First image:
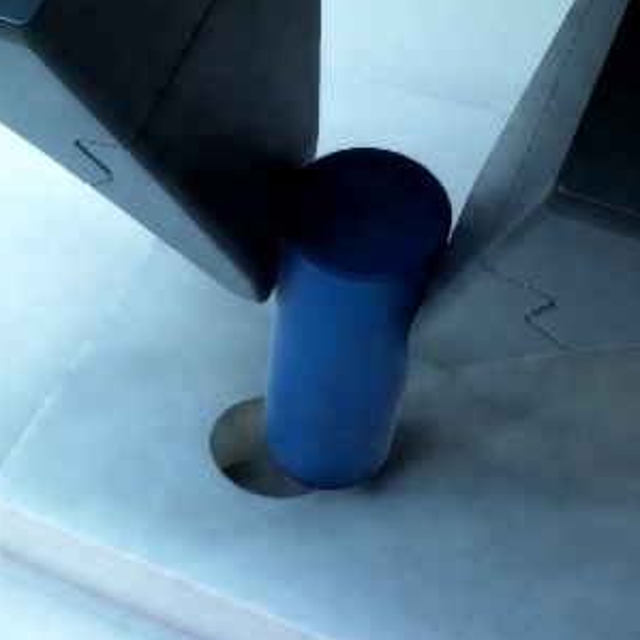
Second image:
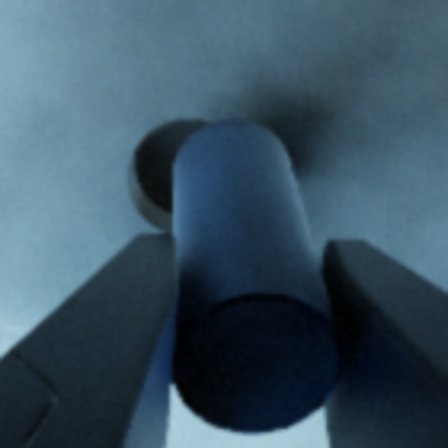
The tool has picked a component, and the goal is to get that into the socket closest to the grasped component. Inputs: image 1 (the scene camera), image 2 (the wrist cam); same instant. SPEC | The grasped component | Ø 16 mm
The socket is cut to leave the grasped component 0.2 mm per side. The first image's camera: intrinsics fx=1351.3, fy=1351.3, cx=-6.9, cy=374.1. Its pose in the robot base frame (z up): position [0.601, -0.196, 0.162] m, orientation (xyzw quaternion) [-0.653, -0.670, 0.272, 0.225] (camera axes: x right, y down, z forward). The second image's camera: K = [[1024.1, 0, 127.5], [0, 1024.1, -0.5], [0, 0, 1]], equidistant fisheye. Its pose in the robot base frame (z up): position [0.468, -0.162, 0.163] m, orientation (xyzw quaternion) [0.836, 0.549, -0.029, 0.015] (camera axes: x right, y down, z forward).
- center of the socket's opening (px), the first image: [275, 445]
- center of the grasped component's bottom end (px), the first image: [326, 434]
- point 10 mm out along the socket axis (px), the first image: [283, 395]
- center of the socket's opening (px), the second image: [188, 178]
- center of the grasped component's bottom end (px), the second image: [231, 172]
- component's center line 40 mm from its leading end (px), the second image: [251, 321]
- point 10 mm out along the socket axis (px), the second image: [188, 191]
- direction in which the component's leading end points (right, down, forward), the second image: [0.04, -0.22, 0.98]
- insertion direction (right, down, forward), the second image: [0.06, 0.01, 1.00]
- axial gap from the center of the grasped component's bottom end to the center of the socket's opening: 3.5 mm
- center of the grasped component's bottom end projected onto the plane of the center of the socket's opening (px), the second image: [231, 168]
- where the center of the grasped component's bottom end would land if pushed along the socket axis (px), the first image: [322, 451]

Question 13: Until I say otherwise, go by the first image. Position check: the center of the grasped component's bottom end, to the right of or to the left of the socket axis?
right

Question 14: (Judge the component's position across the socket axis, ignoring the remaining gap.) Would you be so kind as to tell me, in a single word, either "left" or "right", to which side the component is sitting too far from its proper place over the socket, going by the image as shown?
right

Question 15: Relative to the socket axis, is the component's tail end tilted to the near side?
yes

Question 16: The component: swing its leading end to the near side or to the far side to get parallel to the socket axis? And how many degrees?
near side, 13°
